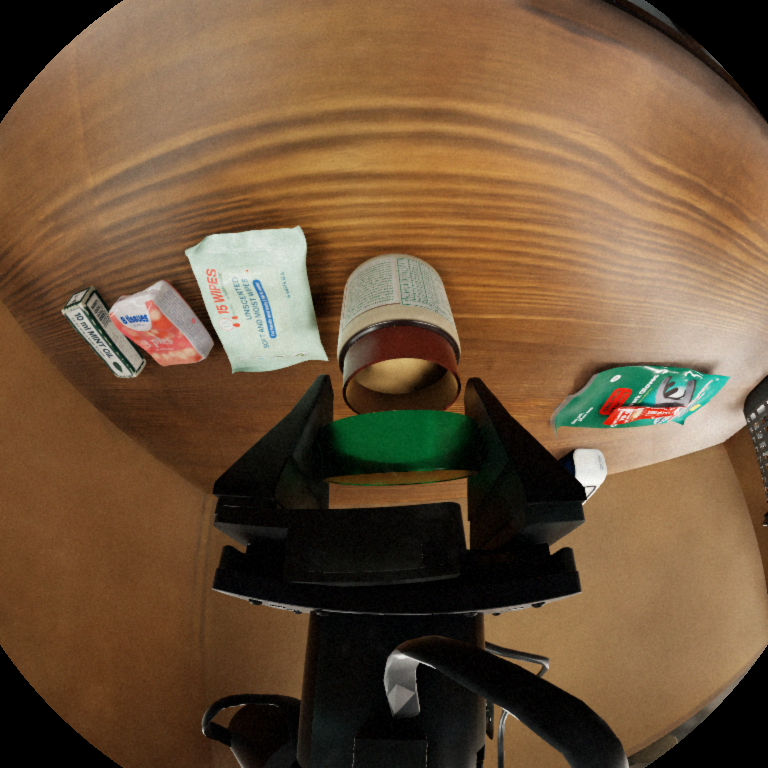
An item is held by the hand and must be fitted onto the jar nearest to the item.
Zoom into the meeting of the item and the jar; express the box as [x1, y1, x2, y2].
[300, 230, 560, 490]
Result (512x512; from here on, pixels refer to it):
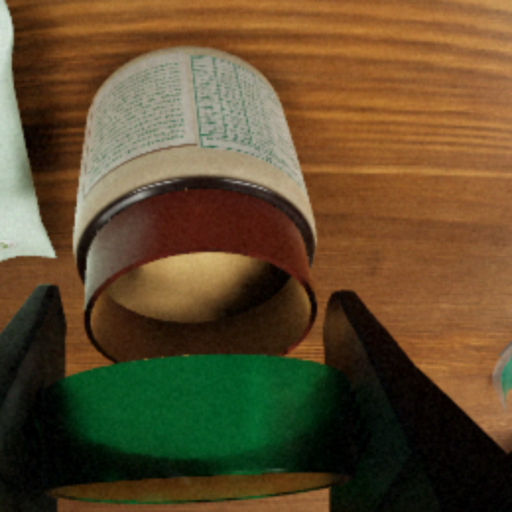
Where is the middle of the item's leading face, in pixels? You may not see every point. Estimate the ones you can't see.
(196, 399)
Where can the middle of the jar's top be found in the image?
(201, 324)
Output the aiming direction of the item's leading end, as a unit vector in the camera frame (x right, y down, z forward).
[-0.03, -0.93, 0.38]
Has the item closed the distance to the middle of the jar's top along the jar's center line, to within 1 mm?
no
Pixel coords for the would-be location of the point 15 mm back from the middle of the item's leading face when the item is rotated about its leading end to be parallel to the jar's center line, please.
(200, 463)
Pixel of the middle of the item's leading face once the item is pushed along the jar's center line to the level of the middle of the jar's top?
(189, 305)
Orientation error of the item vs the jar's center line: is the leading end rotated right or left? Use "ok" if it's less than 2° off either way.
ok
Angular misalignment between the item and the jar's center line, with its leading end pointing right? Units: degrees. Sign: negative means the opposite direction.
1.1
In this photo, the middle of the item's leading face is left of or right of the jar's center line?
left
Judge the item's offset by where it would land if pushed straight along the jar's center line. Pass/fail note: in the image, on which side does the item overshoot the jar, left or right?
Left
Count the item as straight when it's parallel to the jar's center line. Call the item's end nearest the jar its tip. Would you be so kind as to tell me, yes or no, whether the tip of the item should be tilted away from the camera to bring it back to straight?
Yes
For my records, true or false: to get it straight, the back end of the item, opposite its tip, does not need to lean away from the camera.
True
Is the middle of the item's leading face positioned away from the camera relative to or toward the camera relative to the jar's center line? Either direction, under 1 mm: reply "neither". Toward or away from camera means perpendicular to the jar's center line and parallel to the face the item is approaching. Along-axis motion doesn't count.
toward
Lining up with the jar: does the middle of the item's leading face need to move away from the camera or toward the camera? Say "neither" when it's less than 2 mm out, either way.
away
